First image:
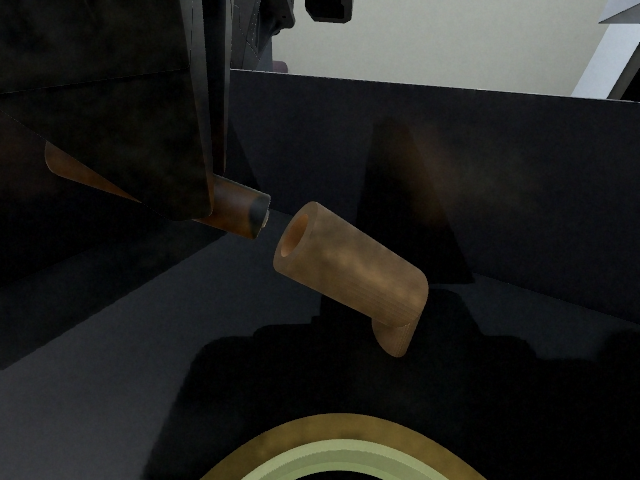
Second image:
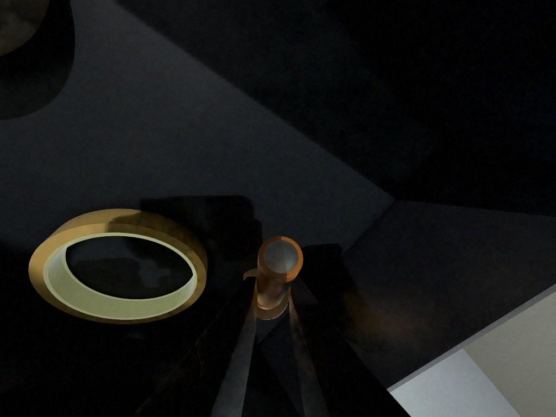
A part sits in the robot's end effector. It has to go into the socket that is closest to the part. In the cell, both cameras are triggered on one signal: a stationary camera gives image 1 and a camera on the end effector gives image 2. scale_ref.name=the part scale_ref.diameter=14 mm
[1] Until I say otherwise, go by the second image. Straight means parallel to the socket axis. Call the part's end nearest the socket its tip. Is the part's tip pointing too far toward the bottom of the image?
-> Yes
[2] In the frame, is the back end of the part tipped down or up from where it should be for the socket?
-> up
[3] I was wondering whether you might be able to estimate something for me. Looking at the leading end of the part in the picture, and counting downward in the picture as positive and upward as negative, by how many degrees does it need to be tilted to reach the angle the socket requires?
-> -12°
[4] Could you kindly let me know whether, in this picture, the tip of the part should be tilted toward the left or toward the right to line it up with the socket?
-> The tip should be tilted toward the left.
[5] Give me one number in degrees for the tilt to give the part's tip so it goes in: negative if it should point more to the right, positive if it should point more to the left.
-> +2°
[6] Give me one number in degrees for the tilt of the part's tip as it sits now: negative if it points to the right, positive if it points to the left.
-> -2°
